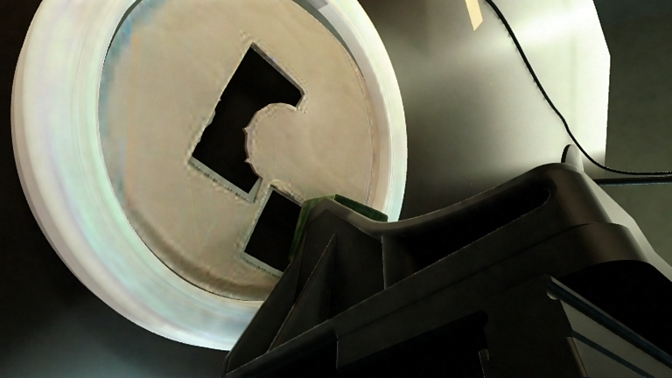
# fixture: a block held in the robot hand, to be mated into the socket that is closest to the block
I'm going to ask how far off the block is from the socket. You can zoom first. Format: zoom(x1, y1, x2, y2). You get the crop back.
zoom(230, 170, 420, 360)
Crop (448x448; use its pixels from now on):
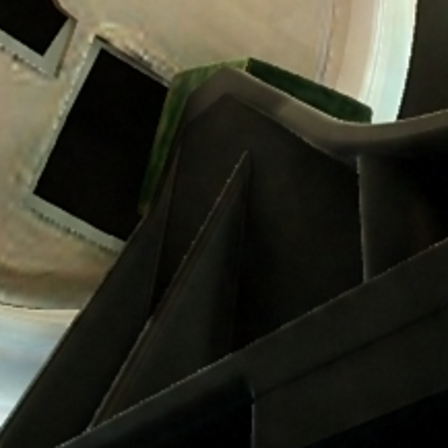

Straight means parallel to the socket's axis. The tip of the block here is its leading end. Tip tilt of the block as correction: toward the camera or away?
As correction, the tip should be tilted 13° toward the camera.

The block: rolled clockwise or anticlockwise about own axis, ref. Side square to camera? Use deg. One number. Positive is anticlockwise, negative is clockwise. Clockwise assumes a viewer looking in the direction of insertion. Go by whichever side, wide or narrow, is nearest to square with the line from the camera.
-17

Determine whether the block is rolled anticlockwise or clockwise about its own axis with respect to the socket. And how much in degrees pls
Anticlockwise, 7°

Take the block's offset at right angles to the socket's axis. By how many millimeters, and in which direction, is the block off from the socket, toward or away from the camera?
17.7 mm away from the camera

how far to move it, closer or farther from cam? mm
closer, 17.7 mm
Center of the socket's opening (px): [133, 157]
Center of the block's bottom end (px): [215, 161]
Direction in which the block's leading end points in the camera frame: [-0.53, 0.12, 0.84]
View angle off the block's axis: 30°
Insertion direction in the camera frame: [-0.70, 0.03, 0.71]
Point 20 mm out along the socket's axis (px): [203, 164]
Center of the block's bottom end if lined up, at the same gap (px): [146, 158]
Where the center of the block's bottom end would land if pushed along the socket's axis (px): [202, 160]
